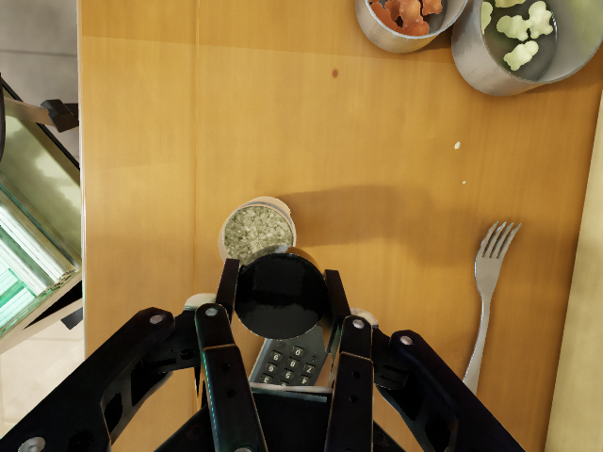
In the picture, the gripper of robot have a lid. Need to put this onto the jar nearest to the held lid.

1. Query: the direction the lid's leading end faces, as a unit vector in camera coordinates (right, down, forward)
[-0.08, -0.26, 0.96]
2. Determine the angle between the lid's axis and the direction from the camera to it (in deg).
25
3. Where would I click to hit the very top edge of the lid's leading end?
[280, 244]
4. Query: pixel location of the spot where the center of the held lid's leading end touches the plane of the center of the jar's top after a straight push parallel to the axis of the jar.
[281, 276]
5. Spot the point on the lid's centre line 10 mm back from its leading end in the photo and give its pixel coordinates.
[280, 296]
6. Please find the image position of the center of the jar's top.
[258, 240]
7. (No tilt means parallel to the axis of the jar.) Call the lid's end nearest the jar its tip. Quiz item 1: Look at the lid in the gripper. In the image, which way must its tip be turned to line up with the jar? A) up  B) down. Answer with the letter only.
B
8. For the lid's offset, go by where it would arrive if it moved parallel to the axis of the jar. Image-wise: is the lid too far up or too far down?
Too far down
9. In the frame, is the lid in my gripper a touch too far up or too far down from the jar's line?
down
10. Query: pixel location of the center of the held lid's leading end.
[280, 287]
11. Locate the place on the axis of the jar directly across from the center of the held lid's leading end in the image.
[254, 246]
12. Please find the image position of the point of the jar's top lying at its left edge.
[224, 240]
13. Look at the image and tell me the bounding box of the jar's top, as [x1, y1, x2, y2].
[224, 207, 291, 272]
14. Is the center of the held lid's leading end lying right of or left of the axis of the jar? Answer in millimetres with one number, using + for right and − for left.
12.5
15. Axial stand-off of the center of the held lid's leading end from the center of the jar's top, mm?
Hard to tell when looking along the axis: probably 14 to 34 mm. A side view would help.
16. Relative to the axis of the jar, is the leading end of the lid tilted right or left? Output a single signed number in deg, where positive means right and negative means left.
-2
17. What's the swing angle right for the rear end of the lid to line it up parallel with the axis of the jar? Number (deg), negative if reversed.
-2
